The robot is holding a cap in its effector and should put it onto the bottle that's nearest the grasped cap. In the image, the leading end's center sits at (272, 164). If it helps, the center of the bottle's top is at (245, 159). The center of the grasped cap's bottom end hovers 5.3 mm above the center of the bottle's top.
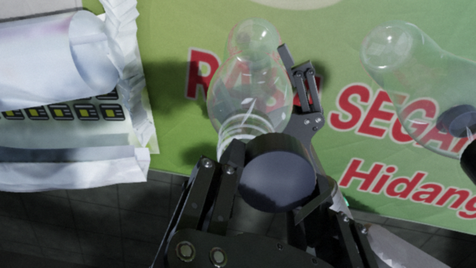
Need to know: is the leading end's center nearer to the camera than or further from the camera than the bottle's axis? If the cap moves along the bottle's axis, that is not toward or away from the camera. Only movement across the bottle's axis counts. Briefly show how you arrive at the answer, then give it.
Leading end at (272, 164), bottle at (245, 159)
Gap along the axis ≈ 5.3 mm
Pushed straight on, it lands at (272, 158)
Its miss has a component of 2.0 px nearer to the camera
Scale that way ≈ 1.33 px/mm
Offset = 2.0 / 1.33 = 1.5 mm
Answer: nearer

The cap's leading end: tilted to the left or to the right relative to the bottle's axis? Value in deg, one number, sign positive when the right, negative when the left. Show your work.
Leading end at (272, 164)
10 mm back along its center line: (275, 175)
If it were straight, that would be at (273, 177)
The difference has a component of 1.5 px to the right
At about 1.91 px/mm, that's 1.5 / 1.91 = 0.8 mm
Its tail end leans asin(0.8 / 10) = 5° that way, so its leading end points to the left
Answer: -5

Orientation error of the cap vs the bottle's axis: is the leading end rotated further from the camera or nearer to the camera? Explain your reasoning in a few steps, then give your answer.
If it were straight, the cap would be seen about 42° from end-on
It's seen about 34° from end-on
Its tail end leans 42 - 34 = 8° nearer to the camera, so its leading end points further from the camera
Answer: further

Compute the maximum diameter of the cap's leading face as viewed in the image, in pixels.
73

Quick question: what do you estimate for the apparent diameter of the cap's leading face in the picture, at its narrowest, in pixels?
61
